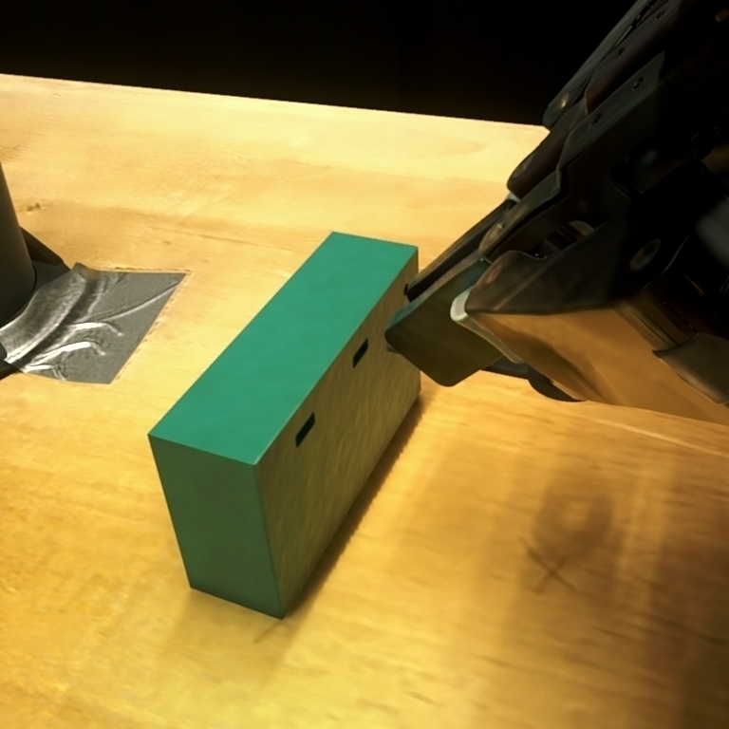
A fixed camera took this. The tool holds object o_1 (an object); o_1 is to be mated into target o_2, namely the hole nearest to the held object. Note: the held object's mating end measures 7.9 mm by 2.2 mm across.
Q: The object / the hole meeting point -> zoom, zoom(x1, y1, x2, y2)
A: zoom(300, 260, 420, 380)
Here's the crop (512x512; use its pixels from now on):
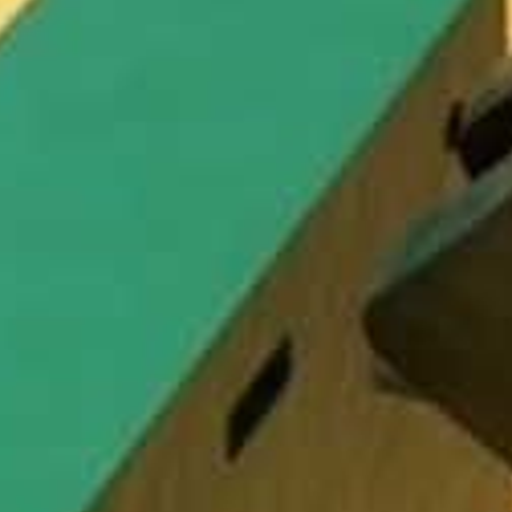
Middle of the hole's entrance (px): [259, 397]
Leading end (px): [394, 344]
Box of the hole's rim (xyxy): [224, 326, 294, 469]
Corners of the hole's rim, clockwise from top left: [290, 326], [294, 376], [228, 469], [224, 418]
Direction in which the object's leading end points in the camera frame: [-0.91, -0.20, 0.37]
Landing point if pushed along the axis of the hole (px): [282, 320]

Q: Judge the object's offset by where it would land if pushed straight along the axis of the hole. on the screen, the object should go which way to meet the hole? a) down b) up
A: a

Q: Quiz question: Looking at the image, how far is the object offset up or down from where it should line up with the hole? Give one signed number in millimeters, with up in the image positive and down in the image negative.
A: +5 mm

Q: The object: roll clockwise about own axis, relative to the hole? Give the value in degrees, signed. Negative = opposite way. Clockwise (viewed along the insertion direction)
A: 5
